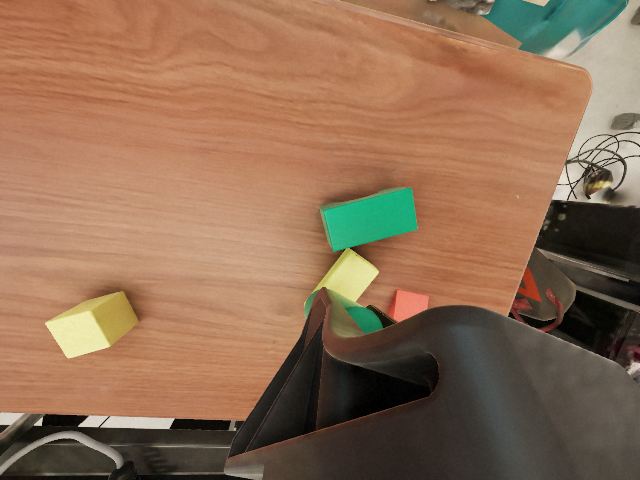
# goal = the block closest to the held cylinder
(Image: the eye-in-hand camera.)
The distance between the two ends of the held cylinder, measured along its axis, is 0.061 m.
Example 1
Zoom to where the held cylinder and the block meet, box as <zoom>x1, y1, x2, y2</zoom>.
<zoom>210, 200, 410, 400</zoom>
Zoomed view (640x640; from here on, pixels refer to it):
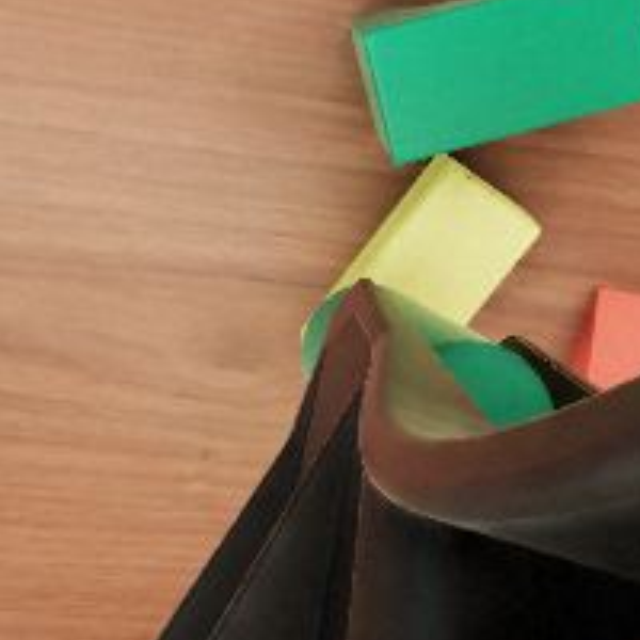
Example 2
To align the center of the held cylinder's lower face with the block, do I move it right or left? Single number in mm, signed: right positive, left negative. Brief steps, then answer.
Leading end at (364, 348), block at (421, 296)
Gap along the axis ≈ 9.4 mm
Pushed straight on, it lands at (360, 328)
Its miss has a component of 67.4 px left
Scale that way ≈ 4.15 px/mm
Offset = 67.4 / 4.15 = 16.2 mm
So: 16.2
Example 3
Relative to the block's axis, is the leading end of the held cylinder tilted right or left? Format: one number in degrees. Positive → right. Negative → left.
-13
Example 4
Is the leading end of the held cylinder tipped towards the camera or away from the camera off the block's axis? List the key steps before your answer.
Leading end at (364, 348)
10 mm back along its center line: (376, 360)
If it were straight, that would be at (369, 373)
The difference has a component of 9.1 px towards the camera
At about 4.12 px/mm, that's 9.1 / 4.12 = 2.2 mm
Its back end leans asin(2.2 / 10) = 13° that way, so its leading end points away from the camera
So: Away
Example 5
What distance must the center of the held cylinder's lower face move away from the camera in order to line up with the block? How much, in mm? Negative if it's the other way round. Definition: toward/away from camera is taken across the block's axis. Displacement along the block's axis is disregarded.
-3.4
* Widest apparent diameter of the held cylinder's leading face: 134 px
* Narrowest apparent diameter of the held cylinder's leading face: 124 px
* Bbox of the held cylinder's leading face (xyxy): [300, 282, 426, 415]
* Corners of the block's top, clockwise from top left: (452, 164), (545, 231), (392, 418), (298, 361)
